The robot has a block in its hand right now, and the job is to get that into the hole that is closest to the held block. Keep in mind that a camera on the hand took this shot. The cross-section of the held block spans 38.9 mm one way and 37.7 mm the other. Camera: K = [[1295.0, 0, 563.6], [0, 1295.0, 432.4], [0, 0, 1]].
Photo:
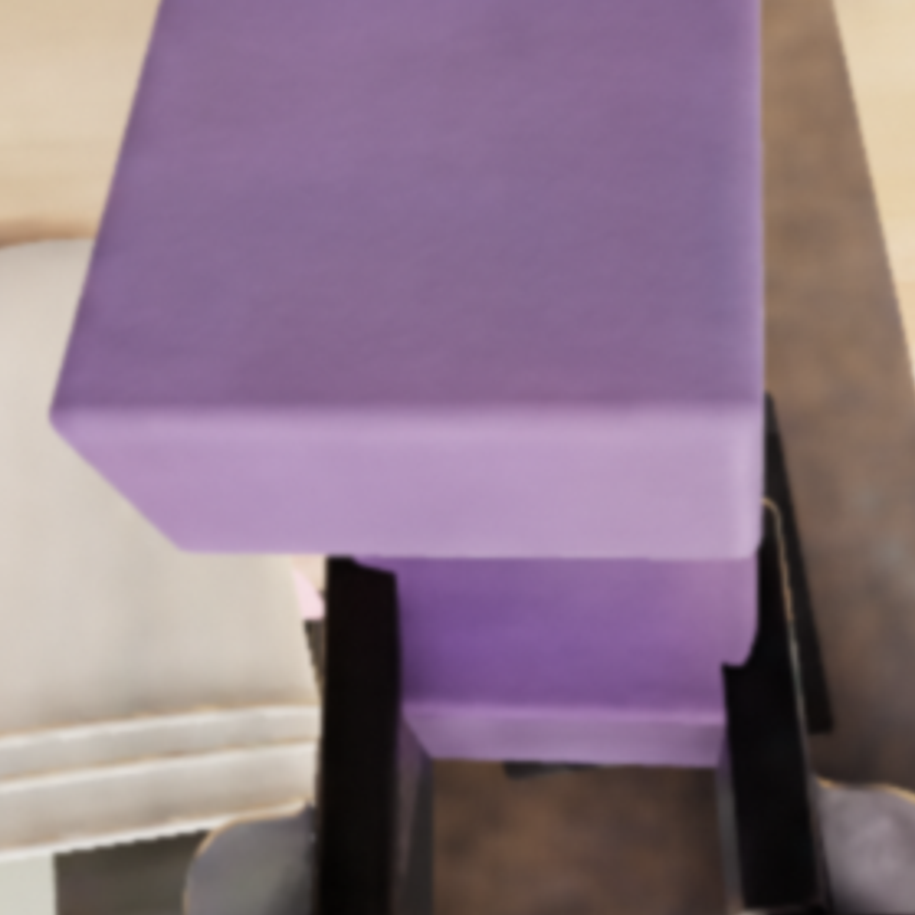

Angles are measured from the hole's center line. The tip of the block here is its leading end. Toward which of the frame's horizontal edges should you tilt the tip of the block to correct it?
Toward the top edge
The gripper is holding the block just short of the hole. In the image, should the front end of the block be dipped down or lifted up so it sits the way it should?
up
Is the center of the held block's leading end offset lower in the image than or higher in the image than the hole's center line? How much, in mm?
lower, 1 mm
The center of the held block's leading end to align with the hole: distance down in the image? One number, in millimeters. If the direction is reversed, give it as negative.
-1
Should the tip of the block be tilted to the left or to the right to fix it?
The tip should be tilted to the right.
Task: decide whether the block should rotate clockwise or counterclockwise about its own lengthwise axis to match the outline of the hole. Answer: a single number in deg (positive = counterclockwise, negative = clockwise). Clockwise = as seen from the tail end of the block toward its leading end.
+8.7
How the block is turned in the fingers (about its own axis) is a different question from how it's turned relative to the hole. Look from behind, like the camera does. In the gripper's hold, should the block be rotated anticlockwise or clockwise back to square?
It should be rotated anticlockwise by 5.9 degrees.
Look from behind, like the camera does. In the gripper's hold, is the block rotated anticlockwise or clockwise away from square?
It's rotated clockwise by 5.9 degrees.
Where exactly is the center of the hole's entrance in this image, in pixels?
(638, 584)
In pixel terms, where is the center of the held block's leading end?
(580, 584)
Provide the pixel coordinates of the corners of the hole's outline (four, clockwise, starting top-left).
(463, 452), (770, 388), (836, 734), (505, 782)
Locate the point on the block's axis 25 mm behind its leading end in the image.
(548, 487)
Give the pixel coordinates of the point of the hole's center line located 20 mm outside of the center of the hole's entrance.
(595, 569)
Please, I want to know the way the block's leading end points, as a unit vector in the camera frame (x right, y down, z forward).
[0.13, 0.45, 0.88]
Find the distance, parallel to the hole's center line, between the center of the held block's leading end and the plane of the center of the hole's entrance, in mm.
Can't tell exactly from nearly end-on: about 12 to 29 mm. A side view would settle it.
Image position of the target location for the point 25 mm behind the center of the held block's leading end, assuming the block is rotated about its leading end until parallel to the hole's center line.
(505, 560)
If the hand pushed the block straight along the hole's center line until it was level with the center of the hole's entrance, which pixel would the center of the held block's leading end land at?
(615, 595)
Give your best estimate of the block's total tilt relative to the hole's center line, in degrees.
17.6°
